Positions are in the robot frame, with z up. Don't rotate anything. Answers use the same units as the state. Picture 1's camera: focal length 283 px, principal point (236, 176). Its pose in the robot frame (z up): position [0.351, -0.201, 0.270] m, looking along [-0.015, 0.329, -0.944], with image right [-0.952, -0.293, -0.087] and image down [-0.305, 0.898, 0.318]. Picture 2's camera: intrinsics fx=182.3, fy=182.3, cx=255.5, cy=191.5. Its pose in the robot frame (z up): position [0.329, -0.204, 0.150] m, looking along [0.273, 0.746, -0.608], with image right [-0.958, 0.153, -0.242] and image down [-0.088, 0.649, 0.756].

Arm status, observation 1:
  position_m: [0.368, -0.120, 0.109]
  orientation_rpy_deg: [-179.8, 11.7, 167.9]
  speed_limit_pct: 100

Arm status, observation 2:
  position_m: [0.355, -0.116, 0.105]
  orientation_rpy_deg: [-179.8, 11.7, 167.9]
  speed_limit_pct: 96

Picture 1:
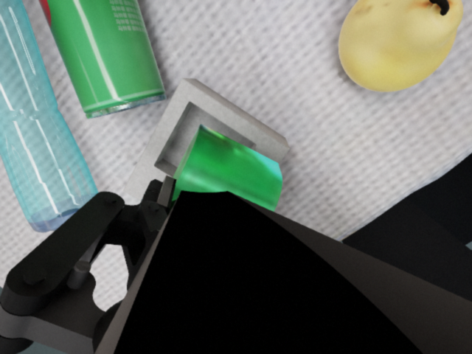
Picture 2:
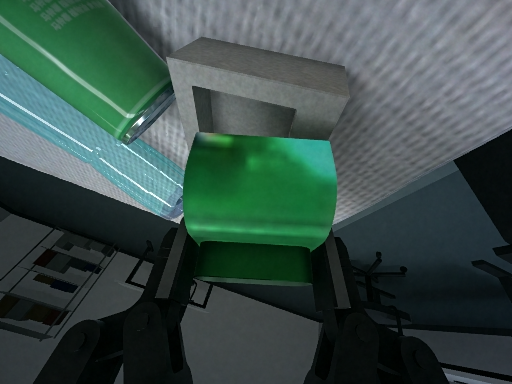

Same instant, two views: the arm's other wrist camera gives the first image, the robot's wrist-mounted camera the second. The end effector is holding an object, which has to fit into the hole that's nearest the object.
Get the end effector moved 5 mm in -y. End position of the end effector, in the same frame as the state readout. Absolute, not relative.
[0.355, -0.121, 0.105]
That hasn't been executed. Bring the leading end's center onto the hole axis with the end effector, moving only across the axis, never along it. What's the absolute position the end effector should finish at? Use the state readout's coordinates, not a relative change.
[0.375, -0.120, 0.105]
